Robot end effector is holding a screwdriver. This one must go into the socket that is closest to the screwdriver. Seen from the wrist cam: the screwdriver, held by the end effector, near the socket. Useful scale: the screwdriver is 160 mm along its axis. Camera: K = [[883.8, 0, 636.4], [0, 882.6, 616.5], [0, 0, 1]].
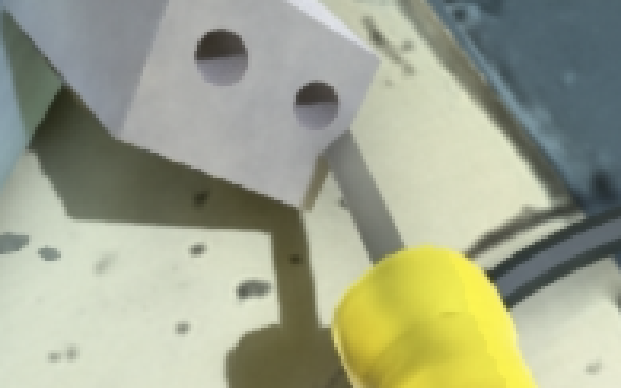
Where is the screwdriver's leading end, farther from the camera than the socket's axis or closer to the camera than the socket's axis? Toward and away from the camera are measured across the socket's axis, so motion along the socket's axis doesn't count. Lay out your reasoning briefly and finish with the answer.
Leading end at (336, 140), socket at (316, 106)
Gap along the axis ≈ 3.1 mm
Pushed straight in, it lands at (327, 131)
Its miss has a component of 25.0 px farther from the camera
Scale that way ≈ 5.33 px/mm
Offset = 25.0 / 5.33 = 4.7 mm
=> Farther
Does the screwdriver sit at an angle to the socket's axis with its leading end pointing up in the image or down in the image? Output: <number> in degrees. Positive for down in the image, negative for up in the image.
-13
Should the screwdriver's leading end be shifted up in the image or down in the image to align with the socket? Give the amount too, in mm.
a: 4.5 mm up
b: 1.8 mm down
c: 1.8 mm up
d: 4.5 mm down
c
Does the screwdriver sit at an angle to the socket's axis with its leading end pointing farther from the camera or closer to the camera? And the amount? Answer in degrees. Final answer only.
Farther, 9 degrees
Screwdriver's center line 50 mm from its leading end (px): (422, 329)
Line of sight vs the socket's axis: 37 degrees
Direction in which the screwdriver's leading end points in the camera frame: [-0.41, -0.81, 0.42]
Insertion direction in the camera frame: [-0.63, -0.70, 0.33]
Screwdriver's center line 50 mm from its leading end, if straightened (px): (501, 306)
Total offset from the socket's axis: 5.0 mm
